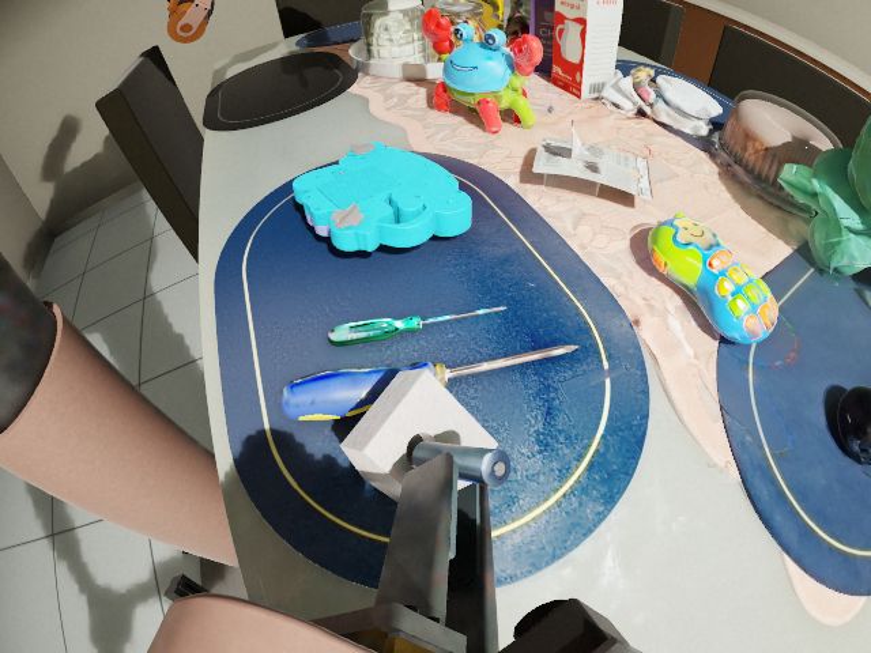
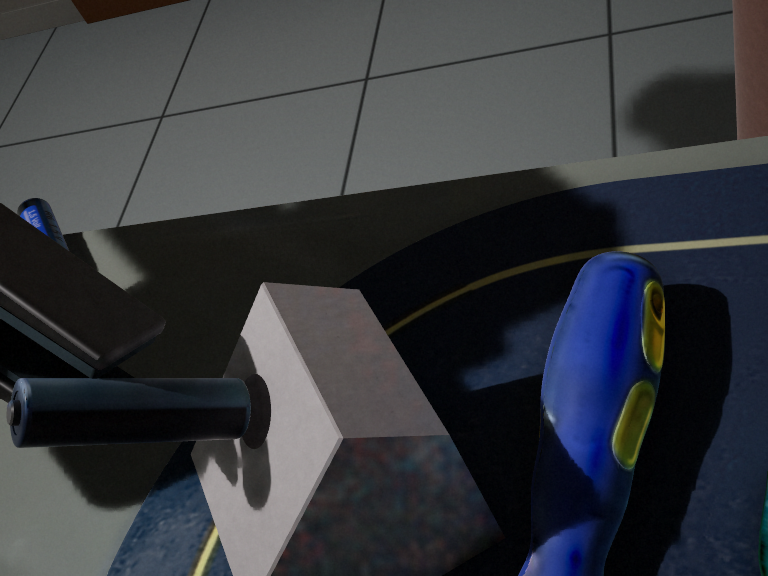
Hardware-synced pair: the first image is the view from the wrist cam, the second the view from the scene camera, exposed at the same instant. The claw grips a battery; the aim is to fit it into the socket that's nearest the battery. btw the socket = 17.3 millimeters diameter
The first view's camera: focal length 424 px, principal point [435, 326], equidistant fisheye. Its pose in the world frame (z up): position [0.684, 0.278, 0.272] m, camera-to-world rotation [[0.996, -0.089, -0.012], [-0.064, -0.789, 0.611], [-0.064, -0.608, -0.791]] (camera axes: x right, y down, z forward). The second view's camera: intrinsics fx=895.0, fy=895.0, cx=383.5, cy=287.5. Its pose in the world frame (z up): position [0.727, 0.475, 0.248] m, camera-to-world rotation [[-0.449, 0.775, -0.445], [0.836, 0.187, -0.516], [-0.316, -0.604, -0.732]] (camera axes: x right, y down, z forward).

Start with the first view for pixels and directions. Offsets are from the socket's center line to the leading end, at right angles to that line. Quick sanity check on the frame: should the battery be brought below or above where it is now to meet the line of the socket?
Above

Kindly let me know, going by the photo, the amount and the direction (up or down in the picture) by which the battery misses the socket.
Down, 2 mm
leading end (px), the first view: [424, 456]
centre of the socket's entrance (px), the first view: [422, 451]
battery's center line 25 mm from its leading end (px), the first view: [457, 462]
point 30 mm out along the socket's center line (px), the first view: [461, 457]
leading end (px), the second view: [239, 408]
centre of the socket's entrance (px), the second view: [253, 411]
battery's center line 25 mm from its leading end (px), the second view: [133, 410]
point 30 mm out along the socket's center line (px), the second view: [126, 412]
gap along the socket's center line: 3 mm
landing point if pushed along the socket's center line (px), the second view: [250, 408]
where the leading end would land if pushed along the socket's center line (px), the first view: [421, 455]
